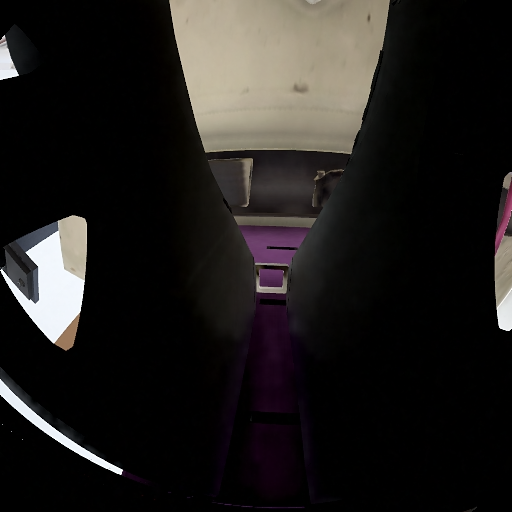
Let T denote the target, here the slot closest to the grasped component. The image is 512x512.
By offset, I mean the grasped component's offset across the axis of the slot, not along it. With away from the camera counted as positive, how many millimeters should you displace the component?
-3 mm

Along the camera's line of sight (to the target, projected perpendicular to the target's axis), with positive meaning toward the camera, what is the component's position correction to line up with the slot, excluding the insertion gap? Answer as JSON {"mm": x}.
{"mm": 3}

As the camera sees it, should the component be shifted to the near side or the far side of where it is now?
the near side

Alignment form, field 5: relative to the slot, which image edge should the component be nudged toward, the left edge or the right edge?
Right edge
